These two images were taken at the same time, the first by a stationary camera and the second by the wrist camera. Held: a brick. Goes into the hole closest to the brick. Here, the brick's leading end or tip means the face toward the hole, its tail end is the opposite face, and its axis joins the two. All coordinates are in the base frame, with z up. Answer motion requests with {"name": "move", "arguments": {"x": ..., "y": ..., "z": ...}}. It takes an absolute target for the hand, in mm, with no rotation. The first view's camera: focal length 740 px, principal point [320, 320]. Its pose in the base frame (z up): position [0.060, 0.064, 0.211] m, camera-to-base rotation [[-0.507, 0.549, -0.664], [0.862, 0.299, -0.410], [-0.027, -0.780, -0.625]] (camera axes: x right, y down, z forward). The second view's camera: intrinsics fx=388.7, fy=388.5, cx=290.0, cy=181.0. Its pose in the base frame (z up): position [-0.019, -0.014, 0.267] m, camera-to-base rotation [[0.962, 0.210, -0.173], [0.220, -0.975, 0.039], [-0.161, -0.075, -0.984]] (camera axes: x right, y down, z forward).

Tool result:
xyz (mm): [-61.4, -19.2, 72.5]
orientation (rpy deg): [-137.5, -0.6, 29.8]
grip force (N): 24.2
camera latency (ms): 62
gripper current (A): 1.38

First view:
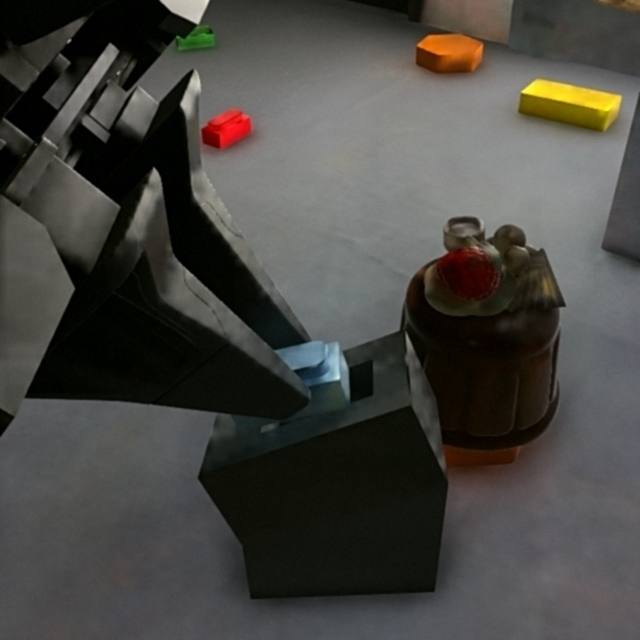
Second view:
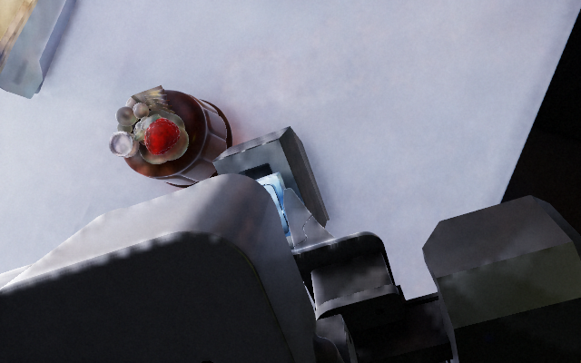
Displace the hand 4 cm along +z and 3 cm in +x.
{"name": "move", "arguments": {"x": -31.4, "y": -19.2, "z": 112.5}}
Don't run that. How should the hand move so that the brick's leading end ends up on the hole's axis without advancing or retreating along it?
{"name": "move", "arguments": {"x": -68.7, "y": -18.3, "z": 73.2}}
